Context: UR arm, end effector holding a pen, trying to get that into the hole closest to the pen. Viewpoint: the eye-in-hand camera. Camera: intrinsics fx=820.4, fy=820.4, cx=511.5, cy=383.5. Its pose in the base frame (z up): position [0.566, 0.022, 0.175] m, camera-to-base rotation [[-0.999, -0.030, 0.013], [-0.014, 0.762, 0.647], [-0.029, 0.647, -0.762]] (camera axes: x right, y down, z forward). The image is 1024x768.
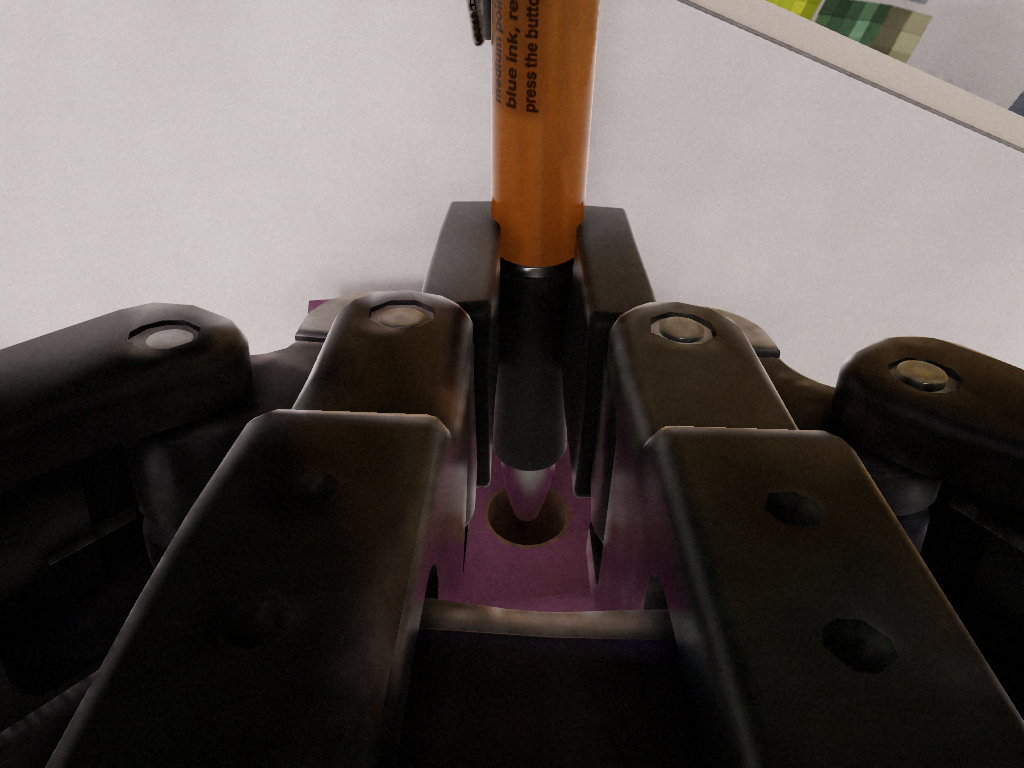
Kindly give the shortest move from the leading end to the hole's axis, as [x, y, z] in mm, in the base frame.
[-0.2, 0.0, -3.8]
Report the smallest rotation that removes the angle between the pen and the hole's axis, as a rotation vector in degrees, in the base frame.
[0, 0, 0]
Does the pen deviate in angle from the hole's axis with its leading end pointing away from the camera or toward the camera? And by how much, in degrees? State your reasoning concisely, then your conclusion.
If it were straight, the pen would be seen about 41° from end-on
It's seen about 40° from end-on
Its tail end leans 41 - 40 = 1° toward the camera, so its leading end points away from the camera
Final answer: away, 1°
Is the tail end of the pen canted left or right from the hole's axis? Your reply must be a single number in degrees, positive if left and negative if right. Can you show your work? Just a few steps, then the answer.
Leading end at [526, 514]
50 mm back along its center line: [535, 268]
If it were straight, that would be at [535, 266]
The difference has a component of 0.3 px left
At about 7.52 px/mm, that's 0.3 / 7.52 = 0.0 mm
Its tail end leans asin(0.0 / 50) = 0° that way
Final answer: 0
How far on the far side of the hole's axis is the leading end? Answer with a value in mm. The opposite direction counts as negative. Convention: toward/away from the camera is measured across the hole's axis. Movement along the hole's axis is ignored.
-3.8
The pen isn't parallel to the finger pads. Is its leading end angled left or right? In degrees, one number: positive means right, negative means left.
1
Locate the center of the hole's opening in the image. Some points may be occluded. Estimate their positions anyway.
[527, 513]
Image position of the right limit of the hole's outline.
[566, 515]
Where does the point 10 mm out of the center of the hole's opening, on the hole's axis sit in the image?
[528, 475]
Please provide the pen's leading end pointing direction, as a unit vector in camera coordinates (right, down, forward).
[-0.01, 0.76, 0.65]
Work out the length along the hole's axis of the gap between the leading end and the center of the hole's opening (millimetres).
4.3 mm
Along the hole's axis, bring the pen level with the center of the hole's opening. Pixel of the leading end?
[525, 530]
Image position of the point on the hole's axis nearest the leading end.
[527, 497]
